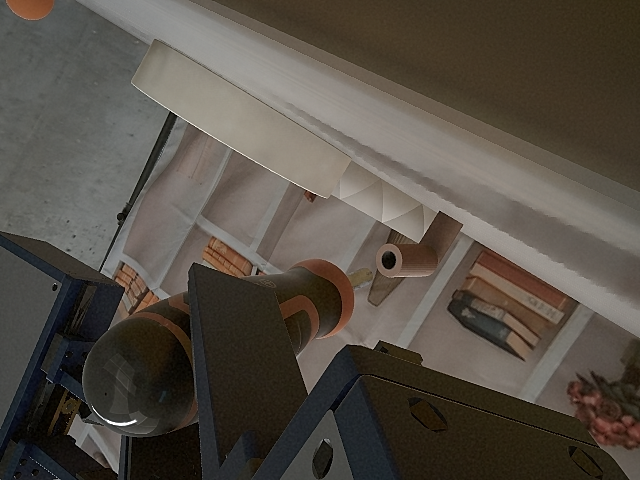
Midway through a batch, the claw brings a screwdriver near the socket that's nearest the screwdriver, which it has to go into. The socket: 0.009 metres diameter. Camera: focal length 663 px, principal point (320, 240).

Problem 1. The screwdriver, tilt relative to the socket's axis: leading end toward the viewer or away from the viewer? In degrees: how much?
Away, 18°

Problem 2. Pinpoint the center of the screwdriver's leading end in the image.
(365, 276)

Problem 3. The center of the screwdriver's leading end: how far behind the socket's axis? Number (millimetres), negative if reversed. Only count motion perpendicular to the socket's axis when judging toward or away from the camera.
-2

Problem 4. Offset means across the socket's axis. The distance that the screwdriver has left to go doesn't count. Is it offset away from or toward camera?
Toward

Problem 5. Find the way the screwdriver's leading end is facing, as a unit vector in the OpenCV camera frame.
[0.44, -0.12, 0.89]

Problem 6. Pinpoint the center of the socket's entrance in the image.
(388, 260)

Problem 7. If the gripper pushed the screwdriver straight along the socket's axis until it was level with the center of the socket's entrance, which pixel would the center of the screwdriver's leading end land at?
(392, 275)

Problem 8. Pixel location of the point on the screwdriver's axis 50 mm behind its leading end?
(318, 296)

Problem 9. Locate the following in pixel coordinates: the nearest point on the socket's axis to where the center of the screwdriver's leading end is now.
(361, 260)

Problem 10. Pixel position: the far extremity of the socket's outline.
(381, 260)

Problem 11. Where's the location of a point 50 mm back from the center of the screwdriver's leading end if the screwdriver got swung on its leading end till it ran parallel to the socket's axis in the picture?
(288, 278)

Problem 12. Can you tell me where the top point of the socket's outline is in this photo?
(388, 251)

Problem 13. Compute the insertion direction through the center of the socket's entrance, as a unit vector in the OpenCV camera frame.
[0.70, 0.02, 0.72]

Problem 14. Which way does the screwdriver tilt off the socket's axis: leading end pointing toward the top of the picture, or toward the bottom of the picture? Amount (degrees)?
Up, 9°

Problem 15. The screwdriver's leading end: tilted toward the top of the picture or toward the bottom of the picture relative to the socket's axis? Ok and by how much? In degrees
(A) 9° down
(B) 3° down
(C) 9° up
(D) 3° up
C

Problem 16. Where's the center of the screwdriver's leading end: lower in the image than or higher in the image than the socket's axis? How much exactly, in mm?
Lower, 8 mm

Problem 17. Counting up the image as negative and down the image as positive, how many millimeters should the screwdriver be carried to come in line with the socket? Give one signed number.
-8 mm
